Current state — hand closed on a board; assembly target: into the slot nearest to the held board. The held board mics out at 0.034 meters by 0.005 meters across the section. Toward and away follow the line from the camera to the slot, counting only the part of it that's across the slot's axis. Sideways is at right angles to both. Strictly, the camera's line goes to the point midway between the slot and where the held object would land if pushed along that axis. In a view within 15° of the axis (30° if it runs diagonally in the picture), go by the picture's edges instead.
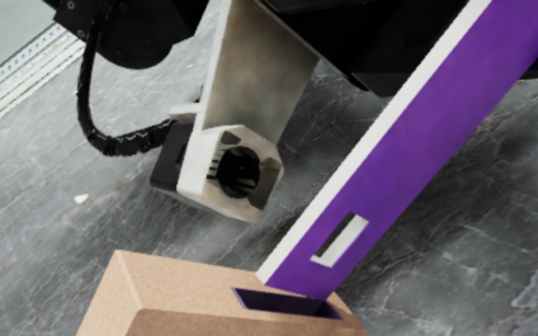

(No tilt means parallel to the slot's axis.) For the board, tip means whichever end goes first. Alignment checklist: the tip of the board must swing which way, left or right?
right
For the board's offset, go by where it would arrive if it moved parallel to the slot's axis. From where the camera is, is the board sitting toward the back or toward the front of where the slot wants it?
back
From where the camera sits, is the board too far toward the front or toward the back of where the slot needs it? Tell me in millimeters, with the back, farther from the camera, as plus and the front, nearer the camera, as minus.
+2.3 mm
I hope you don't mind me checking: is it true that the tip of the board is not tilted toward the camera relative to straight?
No
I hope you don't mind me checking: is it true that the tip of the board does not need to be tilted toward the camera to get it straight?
Yes
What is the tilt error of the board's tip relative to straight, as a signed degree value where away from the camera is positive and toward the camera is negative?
-10°
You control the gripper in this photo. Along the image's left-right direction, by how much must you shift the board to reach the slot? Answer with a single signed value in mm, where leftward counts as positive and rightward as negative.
-2.0 mm
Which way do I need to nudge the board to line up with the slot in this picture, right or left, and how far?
Right, 2.0 mm
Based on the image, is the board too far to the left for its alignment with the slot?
Yes
